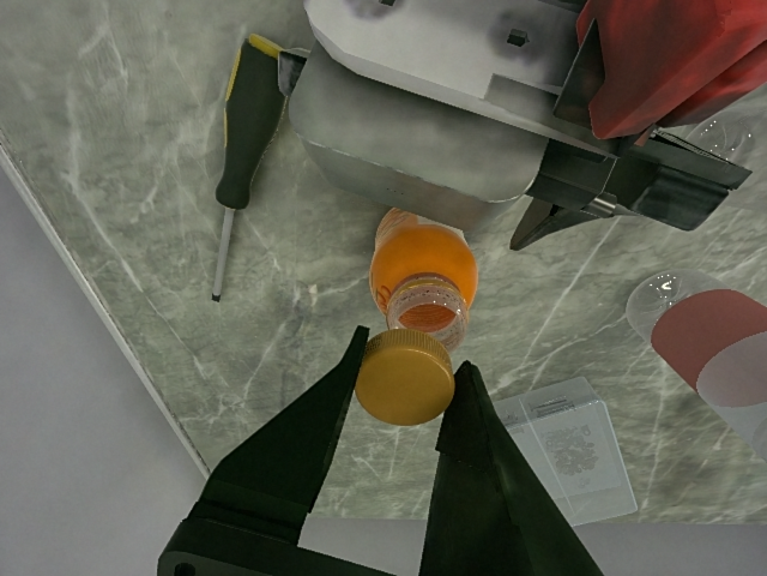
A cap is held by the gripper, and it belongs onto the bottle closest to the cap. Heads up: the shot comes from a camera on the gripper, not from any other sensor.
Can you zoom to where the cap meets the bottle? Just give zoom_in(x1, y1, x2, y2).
zoom_in(290, 200, 510, 420)
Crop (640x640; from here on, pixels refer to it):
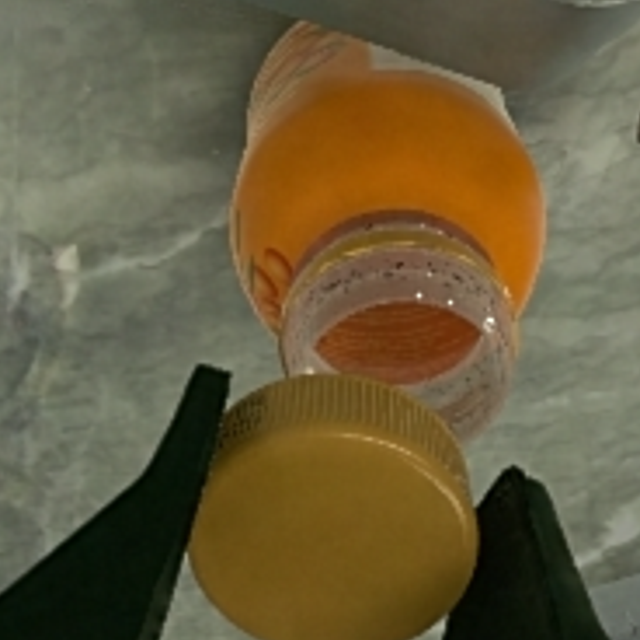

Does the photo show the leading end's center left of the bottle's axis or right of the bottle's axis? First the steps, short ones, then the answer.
Leading end at [330, 491], bottle at [401, 384]
Gap along the axis ≈ 18.2 mm
Pushed straight on, it lands at [330, 411]
Its miss has a component of 72.2 px left
Scale that way ≈ 6.21 px/mm
Offset = 72.2 / 6.21 = 11.6 mm
Answer: Left

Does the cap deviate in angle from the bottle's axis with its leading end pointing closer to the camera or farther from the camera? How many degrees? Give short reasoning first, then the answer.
Leading end at [330, 491]
10 mm back along its center line: [329, 538]
If it were straight, that would be at [330, 544]
The difference has a component of 6.1 px closer to the camera
At about 5.23 px/mm, that's 6.1 / 5.23 = 1.2 mm
Its back end leans asin(1.2 / 10) = 7° that way, so its leading end points farther from the camera
Answer: Farther, 7 deg

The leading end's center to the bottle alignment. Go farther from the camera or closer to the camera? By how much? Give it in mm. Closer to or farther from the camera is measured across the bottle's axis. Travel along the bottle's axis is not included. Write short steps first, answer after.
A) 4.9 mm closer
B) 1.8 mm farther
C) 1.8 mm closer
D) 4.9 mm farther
Leading end at [330, 491], bottle at [401, 384]
Gap along the axis ≈ 18.2 mm
Pushed straight on, it lands at [330, 411]
Its miss has a component of 23.9 px farther from the camera
Scale that way ≈ 4.9 px/mm
Offset = 23.9 / 4.9 = 4.9 mm
Answer: A
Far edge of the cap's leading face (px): [338, 598]
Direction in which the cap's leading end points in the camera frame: [0.07, -0.40, 0.91]
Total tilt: 7 deg
